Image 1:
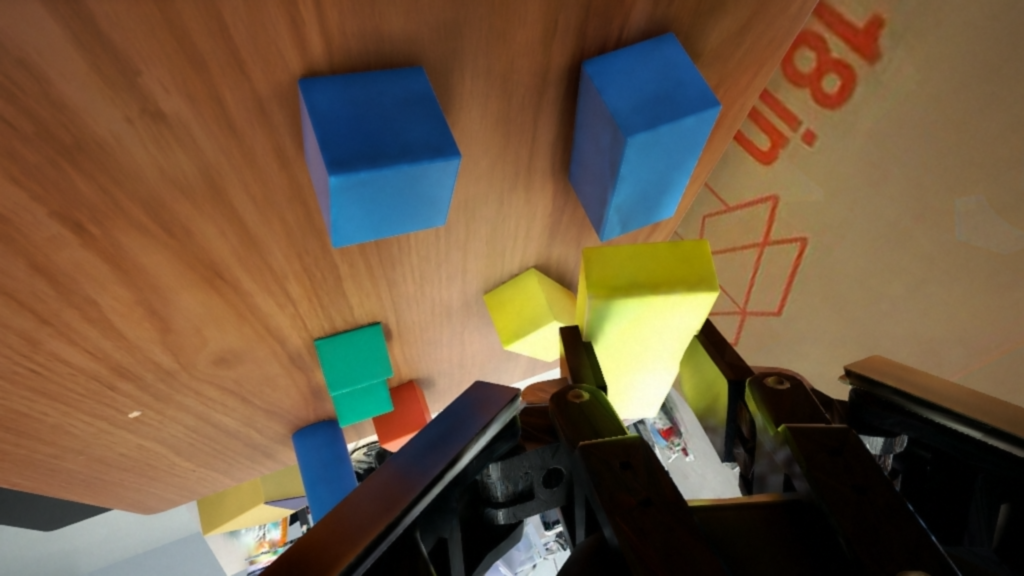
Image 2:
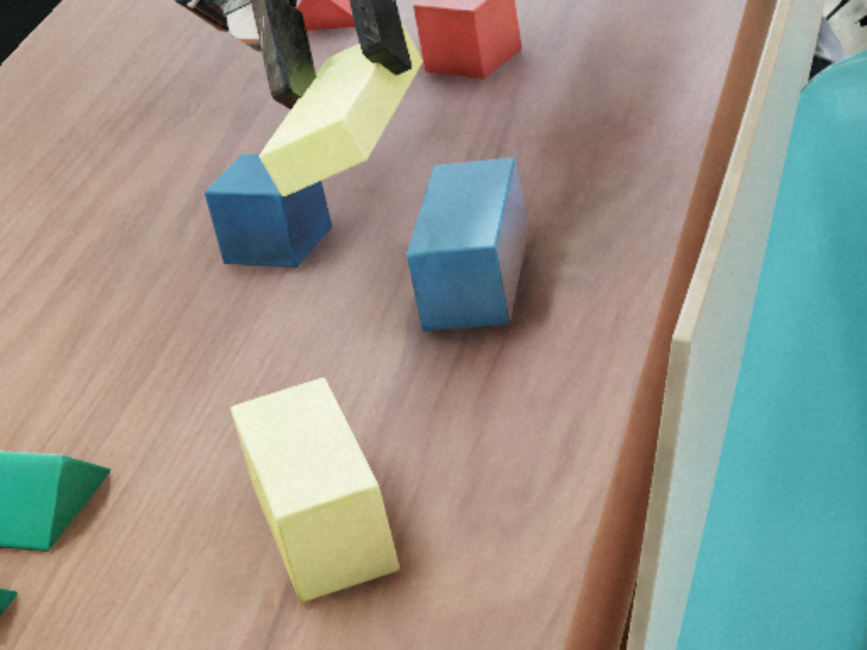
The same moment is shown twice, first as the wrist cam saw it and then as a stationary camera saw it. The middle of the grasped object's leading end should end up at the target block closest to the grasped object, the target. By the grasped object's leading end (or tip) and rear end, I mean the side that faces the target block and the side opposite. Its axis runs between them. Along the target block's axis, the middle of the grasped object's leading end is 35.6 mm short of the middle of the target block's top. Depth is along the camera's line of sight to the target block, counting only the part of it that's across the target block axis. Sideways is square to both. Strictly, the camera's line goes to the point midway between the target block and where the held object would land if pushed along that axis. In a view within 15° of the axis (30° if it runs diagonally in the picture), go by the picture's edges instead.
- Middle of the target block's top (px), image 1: (654, 184)
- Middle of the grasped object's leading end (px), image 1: (623, 325)
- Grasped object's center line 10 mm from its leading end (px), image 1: (628, 357)
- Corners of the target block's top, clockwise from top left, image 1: (626, 139), (725, 104), (674, 216), (599, 244)
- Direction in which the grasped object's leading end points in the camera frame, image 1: [-0.06, -0.87, 0.49]
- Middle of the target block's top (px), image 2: (462, 203)
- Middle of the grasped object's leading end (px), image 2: (356, 126)
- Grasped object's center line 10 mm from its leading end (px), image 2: (341, 98)
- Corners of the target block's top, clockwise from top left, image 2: (431, 164), (517, 155), (495, 246), (403, 254)
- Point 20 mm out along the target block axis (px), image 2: (451, 148)
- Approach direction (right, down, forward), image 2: [0.18, 0.84, 0.51]
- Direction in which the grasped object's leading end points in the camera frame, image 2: [0.46, 0.83, 0.32]
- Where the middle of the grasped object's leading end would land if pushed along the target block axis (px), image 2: (379, 225)
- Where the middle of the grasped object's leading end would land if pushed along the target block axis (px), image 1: (574, 227)
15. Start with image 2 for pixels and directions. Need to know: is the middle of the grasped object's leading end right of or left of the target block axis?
Left
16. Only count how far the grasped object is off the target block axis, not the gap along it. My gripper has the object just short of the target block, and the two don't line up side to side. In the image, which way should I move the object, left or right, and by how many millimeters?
Right, 27.5 mm
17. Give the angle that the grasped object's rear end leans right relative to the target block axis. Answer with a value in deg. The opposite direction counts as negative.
-16
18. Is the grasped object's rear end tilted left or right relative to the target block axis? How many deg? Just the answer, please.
Left, 16°
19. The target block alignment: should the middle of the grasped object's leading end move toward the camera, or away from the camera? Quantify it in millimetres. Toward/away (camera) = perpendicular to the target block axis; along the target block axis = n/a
Away, 2.9 mm
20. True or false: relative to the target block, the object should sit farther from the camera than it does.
True
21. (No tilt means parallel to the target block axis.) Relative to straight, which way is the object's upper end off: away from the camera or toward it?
Its upper end is off away from the camera.
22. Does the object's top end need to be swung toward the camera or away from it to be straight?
The top end needs to be swung toward the camera.
